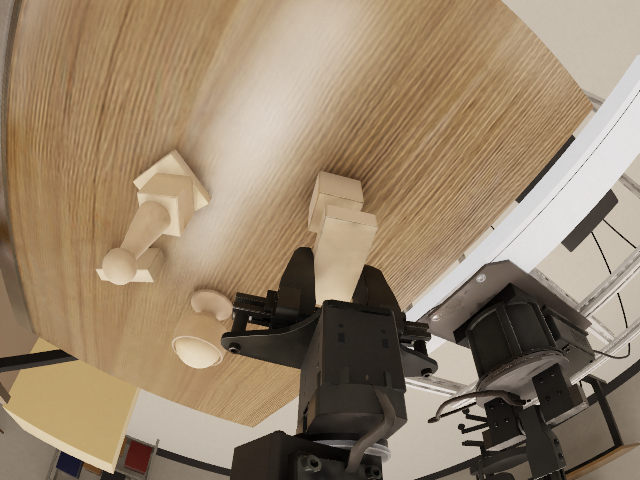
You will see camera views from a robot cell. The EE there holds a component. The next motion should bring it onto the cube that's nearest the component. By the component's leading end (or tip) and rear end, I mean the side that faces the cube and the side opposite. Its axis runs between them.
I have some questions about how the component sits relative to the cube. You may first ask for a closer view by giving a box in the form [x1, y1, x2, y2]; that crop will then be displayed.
[250, 160, 430, 340]
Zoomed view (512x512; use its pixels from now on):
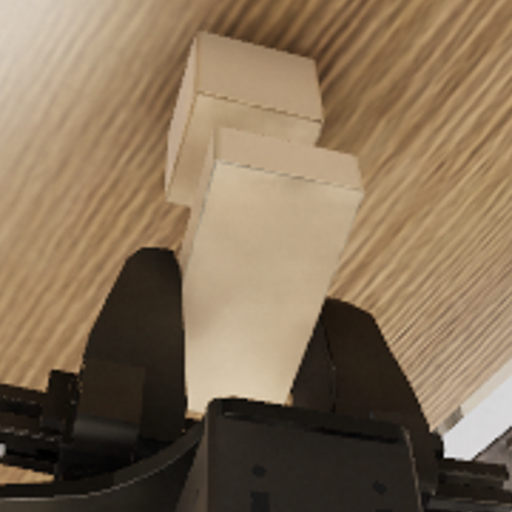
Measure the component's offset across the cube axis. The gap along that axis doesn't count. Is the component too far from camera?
Yes
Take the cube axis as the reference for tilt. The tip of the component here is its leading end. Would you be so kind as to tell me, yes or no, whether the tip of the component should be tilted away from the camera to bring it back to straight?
No
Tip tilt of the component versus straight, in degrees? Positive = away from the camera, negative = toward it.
+5°
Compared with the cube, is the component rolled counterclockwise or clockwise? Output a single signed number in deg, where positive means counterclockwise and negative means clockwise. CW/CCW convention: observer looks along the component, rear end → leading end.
1
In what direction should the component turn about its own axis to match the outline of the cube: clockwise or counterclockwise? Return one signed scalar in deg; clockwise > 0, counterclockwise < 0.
1
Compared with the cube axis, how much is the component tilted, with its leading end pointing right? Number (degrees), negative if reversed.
-1
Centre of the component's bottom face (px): [246, 266]
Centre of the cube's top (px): [242, 163]
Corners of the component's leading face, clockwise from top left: [214, 123], [357, 155], [273, 384], [149, 362]
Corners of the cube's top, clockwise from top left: [195, 89], [327, 121], [285, 230], [162, 203]
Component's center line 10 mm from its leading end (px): [248, 295]
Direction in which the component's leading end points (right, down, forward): [0.01, -0.54, 0.84]
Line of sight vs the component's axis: 35 deg
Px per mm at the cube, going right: 4.5
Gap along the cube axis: 24 mm
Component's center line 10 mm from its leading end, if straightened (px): [247, 298]
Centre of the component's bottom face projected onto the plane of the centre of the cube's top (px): [245, 199]
